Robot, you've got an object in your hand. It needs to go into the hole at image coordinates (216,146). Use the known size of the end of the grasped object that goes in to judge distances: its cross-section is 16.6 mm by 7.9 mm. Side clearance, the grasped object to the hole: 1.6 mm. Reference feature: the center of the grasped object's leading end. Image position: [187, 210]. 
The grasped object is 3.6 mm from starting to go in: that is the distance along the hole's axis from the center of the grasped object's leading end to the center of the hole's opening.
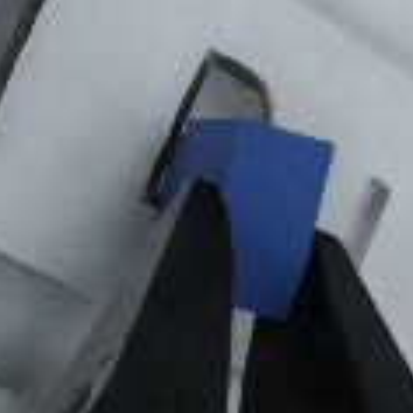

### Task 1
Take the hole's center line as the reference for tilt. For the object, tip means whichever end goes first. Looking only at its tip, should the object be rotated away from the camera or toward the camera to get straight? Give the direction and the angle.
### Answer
Toward the camera, 11°
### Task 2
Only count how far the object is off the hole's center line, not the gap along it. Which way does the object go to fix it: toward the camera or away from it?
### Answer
Away from the camera, 5.6 mm.
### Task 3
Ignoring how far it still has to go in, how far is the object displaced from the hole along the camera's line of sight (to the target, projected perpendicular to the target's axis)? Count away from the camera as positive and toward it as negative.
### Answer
-5.6 mm
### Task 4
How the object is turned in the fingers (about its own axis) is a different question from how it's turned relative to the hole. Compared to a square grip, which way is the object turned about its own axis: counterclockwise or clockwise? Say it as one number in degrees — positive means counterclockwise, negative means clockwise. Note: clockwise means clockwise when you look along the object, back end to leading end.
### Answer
9
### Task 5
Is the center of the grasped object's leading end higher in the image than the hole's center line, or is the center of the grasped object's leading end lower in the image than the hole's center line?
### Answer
lower
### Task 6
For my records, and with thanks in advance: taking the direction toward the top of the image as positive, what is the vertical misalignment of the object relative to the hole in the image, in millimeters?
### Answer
-8.8 mm
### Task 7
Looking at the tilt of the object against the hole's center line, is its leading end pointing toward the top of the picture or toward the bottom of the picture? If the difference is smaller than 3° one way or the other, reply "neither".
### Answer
neither
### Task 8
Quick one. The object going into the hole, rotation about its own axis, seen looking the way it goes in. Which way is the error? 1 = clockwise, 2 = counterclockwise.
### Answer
2
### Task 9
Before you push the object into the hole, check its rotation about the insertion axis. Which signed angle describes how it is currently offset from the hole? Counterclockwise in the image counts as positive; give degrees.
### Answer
+12°
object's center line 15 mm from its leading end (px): [230, 215]
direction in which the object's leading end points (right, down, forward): [-0.32, -0.03, 0.95]
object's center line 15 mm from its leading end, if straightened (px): [251, 219]
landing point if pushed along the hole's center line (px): [173, 207]
